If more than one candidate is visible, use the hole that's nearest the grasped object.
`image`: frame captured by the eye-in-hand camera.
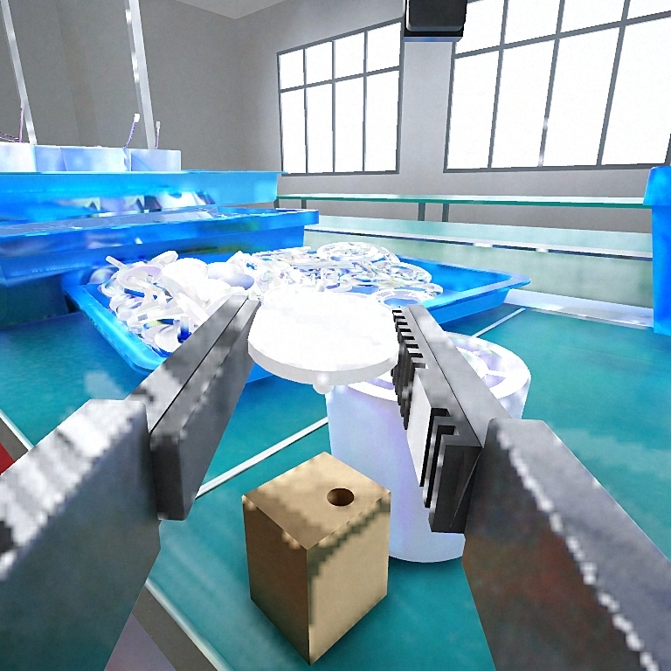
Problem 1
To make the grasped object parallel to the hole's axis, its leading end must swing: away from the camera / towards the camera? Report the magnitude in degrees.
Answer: towards, 11°
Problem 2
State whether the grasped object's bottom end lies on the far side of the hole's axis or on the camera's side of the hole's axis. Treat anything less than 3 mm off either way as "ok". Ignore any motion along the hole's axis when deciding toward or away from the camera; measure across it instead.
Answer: ok
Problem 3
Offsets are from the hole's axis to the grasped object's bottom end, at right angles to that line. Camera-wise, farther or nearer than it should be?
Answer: Farther
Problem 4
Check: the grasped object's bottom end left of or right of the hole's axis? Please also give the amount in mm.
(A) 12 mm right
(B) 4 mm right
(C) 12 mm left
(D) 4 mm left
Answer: D
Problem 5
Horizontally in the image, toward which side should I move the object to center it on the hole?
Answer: The right.
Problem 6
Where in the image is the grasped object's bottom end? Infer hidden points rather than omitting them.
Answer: (323, 389)
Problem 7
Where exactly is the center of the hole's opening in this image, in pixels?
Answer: (340, 496)
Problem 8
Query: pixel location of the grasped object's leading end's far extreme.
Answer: (323, 383)
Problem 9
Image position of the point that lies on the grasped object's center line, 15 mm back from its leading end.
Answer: (326, 330)
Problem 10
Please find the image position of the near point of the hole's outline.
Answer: (340, 506)
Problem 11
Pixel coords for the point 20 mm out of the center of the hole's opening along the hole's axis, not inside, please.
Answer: (340, 422)
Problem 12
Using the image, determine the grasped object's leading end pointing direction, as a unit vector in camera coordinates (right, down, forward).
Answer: [-0.05, 0.87, 0.49]
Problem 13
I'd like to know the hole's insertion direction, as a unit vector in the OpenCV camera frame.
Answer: [0.00, 0.95, 0.32]
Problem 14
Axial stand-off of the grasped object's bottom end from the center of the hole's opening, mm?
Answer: 27 mm
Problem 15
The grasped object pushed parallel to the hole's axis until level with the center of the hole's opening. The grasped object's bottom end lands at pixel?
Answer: (324, 492)
